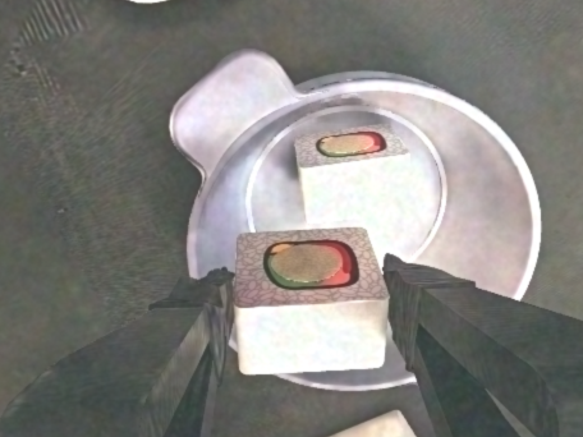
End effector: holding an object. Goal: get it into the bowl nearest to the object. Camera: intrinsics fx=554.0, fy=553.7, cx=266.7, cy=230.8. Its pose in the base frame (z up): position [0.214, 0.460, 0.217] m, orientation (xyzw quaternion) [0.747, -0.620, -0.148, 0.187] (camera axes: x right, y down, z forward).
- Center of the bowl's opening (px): (364,259)
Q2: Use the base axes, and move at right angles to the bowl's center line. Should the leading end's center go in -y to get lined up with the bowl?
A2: Yes
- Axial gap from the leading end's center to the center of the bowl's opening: 2 mm
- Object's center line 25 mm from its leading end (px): (301,301)
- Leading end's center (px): (295,257)
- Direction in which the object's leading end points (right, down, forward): [-0.03, -0.48, 0.88]
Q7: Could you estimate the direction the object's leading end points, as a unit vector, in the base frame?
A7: [0.01, 0.02, -1.00]
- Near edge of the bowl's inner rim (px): (334,95)
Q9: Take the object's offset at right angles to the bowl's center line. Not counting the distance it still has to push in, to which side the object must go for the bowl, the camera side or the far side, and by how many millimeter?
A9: To the far side, 7 mm.
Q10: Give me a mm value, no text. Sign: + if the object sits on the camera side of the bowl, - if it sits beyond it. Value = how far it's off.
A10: 7
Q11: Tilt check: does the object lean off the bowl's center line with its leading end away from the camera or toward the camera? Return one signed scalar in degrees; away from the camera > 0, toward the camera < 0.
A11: -1
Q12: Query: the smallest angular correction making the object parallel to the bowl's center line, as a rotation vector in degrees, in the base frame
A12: [-1, 1, 0]
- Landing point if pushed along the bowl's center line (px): (294,255)
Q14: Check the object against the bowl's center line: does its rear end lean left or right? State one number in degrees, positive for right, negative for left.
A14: 1
